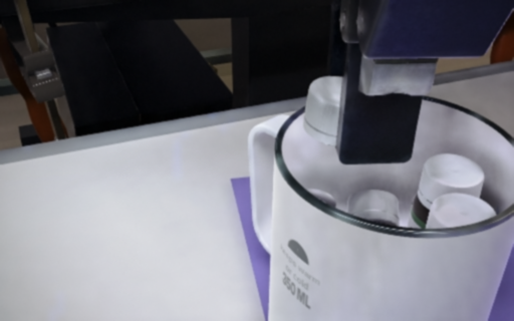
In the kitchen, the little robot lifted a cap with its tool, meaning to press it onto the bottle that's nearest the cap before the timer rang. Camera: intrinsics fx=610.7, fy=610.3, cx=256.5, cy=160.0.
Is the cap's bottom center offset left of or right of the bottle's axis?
right

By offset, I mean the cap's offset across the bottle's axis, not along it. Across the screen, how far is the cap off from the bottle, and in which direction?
5.6 mm to the right

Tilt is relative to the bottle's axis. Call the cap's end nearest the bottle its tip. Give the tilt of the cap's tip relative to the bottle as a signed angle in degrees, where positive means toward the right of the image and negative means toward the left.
-4°

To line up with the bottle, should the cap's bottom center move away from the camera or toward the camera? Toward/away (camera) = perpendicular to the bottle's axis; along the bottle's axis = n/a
away

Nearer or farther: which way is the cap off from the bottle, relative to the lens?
Nearer

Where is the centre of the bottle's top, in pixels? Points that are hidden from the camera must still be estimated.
(313, 202)

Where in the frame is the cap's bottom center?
(337, 129)

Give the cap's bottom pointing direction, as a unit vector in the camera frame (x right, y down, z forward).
[-0.08, 0.83, 0.56]

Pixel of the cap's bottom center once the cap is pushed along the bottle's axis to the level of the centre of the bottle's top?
(328, 216)
